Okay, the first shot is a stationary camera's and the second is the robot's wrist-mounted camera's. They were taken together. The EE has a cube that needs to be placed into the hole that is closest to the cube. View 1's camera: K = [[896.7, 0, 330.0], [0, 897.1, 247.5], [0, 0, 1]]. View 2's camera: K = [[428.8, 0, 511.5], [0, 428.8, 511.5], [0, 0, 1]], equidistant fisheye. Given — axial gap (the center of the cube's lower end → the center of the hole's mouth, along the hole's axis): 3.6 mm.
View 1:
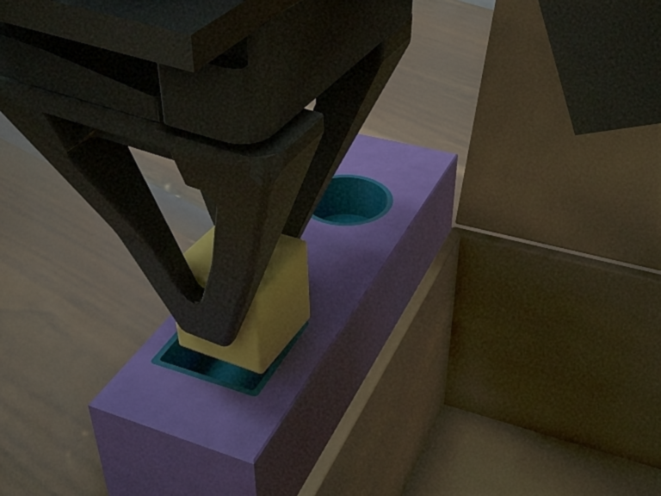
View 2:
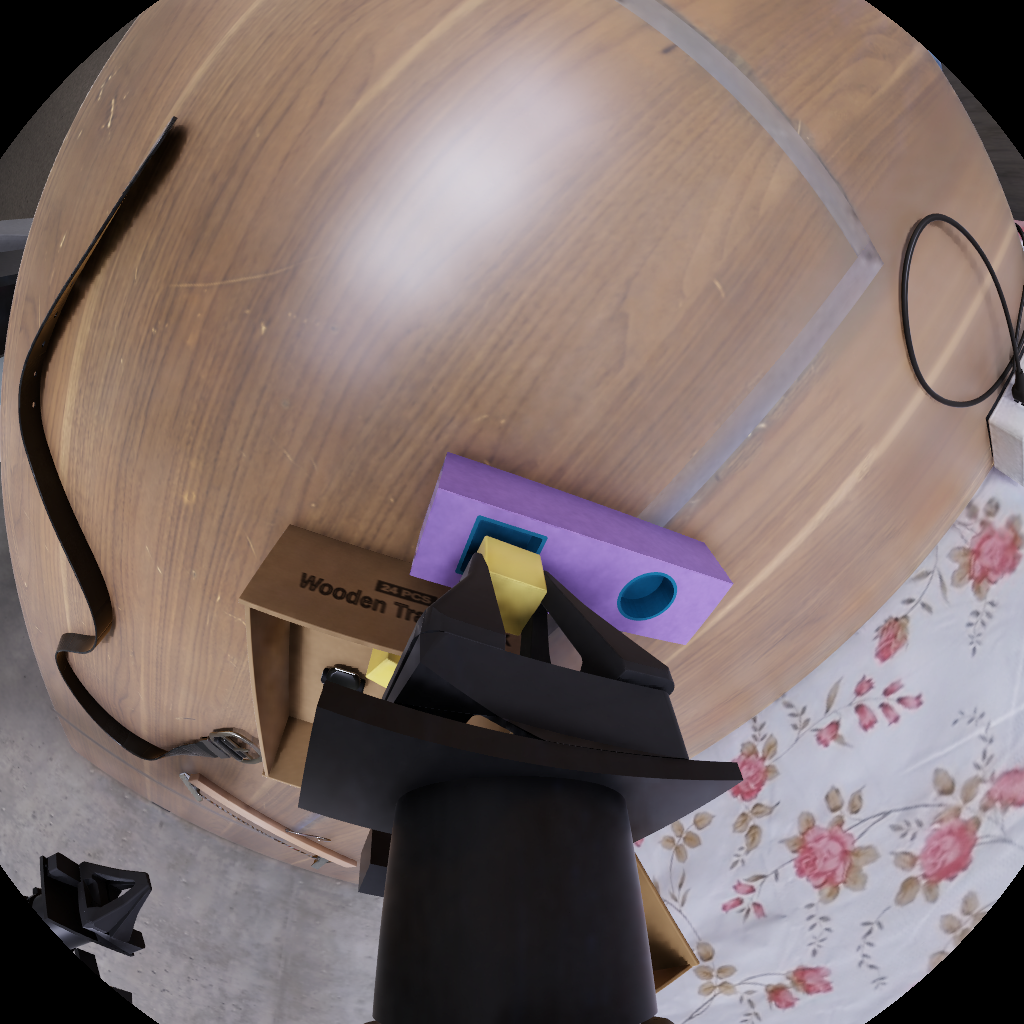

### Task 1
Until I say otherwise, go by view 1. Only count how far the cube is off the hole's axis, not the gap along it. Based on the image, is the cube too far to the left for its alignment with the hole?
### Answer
No
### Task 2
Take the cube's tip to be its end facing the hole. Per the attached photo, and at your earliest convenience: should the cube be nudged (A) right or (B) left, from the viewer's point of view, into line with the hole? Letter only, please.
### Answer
B
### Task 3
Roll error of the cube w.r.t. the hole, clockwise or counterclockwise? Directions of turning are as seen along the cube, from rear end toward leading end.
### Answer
Clockwise
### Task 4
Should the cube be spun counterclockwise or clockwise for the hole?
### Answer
Counterclockwise
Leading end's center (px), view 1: [245, 331]
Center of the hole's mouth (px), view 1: [231, 341]
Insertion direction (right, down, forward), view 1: [0.00, 0.81, 0.58]
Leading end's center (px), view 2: [501, 567]
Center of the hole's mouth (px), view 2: [500, 555]
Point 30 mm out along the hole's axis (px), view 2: [502, 601]
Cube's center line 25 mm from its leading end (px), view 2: [503, 605]
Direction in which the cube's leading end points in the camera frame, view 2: [-0.06, -0.47, 0.88]
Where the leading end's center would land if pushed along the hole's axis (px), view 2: [500, 562]
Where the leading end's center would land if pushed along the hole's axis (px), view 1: [246, 341]
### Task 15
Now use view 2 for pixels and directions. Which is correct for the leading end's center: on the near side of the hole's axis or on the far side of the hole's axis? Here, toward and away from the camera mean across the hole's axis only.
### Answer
Far side
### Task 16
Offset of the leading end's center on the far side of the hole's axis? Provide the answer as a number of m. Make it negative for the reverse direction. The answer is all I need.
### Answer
0.004
